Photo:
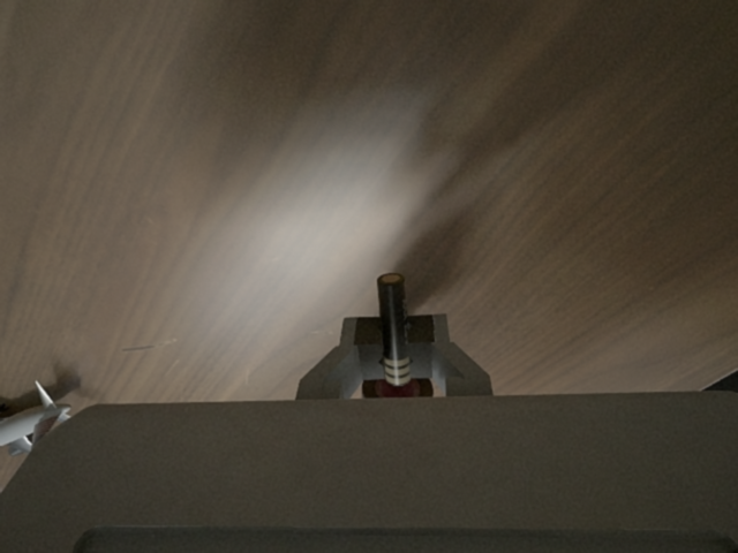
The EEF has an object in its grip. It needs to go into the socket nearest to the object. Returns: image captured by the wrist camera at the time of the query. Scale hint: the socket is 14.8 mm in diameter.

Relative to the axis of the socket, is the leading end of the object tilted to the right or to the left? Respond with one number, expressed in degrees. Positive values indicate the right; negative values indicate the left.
7
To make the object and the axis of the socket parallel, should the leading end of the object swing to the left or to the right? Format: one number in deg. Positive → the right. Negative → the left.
-7
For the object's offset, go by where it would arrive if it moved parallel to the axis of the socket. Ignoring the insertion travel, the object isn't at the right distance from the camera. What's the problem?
It's too close to the camera.
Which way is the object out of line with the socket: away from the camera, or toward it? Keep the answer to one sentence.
It is out of line toward the camera.
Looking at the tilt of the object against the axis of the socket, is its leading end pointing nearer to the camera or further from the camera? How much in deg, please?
10° nearer
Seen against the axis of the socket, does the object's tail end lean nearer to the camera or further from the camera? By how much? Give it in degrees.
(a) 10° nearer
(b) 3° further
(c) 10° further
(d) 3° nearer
c
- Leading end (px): [398, 380]
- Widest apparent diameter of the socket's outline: 36 px
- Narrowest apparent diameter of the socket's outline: 27 px
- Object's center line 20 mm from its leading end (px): [395, 337]
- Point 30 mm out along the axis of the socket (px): [401, 331]
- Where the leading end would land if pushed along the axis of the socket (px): [397, 394]
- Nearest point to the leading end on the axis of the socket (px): [398, 373]
